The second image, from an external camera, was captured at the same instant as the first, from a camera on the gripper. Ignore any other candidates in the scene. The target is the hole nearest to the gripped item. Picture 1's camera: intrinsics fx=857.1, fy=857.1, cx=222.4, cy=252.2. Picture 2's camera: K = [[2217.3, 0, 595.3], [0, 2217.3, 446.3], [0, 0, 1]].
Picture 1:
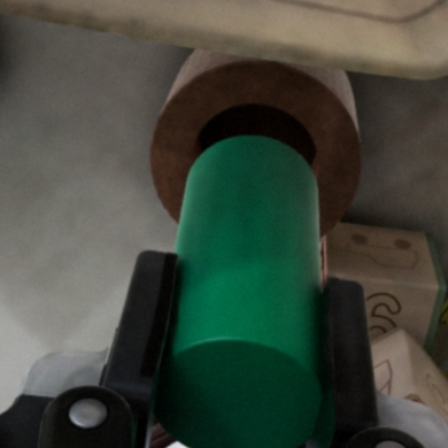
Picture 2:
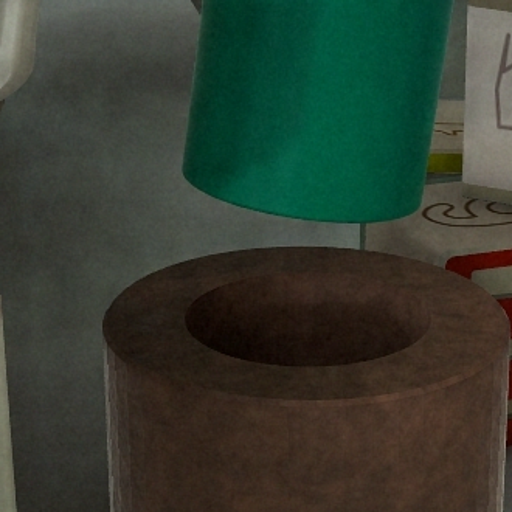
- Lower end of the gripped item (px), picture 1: (251, 193)
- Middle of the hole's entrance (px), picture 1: (254, 165)
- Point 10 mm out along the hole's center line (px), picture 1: (252, 183)
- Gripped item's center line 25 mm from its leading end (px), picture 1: (246, 265)
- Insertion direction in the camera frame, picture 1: [0.09, -0.48, 0.87]
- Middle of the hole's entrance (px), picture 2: (308, 317)
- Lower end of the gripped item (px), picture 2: (302, 188)
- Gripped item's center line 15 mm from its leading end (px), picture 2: (319, 64)
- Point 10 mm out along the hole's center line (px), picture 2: (308, 239)
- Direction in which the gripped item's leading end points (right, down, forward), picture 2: [-0.17, 0.92, 0.34]
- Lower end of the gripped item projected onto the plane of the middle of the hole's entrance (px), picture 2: (302, 317)
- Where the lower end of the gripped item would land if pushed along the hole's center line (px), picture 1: (255, 163)
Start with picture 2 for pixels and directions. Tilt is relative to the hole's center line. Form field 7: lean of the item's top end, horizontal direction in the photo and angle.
Right, 7°
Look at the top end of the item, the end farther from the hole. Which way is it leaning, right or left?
Right
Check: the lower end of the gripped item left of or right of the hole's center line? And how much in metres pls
0.001 m left
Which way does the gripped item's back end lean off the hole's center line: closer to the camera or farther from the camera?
Farther
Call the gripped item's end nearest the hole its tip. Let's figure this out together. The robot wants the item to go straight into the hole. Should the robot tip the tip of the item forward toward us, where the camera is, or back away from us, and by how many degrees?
Back away from us, 5 degrees.
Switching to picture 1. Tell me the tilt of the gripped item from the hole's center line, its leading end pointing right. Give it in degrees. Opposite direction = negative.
-2
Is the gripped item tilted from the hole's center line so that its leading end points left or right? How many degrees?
2° left
